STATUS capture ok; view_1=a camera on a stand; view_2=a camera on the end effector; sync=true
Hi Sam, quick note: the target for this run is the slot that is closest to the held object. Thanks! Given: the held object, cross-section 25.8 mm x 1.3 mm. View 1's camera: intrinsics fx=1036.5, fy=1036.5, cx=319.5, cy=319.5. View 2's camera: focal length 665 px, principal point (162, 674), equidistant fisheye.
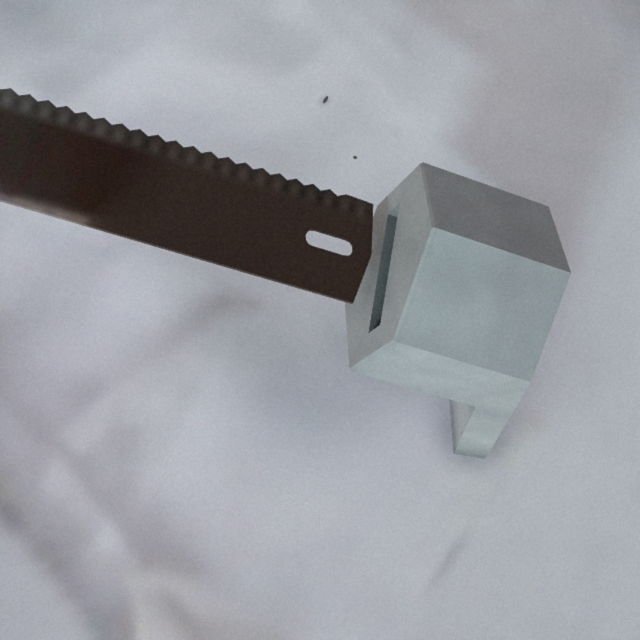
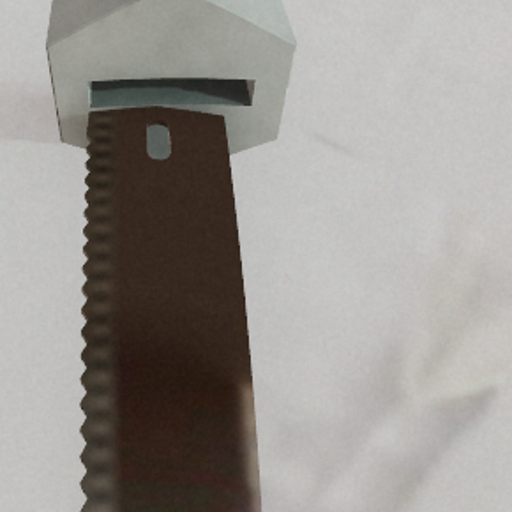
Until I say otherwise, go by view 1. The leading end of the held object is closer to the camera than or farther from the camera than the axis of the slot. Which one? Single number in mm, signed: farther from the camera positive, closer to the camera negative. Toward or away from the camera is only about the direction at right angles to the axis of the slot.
+3.3
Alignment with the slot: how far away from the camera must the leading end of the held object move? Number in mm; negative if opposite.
-3.3
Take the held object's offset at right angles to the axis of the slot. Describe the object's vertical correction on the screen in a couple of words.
Move it down
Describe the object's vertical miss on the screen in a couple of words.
Too far up
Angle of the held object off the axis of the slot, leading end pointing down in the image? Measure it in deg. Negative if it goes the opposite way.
-1
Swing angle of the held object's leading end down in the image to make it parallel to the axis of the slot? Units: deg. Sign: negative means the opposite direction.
+1
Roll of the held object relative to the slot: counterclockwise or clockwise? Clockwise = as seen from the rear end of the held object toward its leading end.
clockwise
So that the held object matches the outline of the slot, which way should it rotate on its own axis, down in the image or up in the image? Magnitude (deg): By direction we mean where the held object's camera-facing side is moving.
up, 4 deg
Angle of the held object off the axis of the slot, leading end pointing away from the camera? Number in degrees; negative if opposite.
-3
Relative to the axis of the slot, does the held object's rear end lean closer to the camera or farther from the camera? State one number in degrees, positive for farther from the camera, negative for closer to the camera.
+3
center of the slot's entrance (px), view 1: (384, 267)
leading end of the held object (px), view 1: (370, 255)
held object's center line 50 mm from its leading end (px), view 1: (166, 193)
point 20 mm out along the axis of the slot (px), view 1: (305, 242)
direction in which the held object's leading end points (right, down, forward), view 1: [0.94, 0.27, 0.22]
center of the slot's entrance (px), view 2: (171, 91)
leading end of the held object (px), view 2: (156, 108)
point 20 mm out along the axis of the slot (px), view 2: (176, 151)
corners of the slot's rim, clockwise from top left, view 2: (87, 81), (255, 80), (251, 106), (90, 108)
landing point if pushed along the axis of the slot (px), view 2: (156, 100)
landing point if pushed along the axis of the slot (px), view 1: (382, 259)
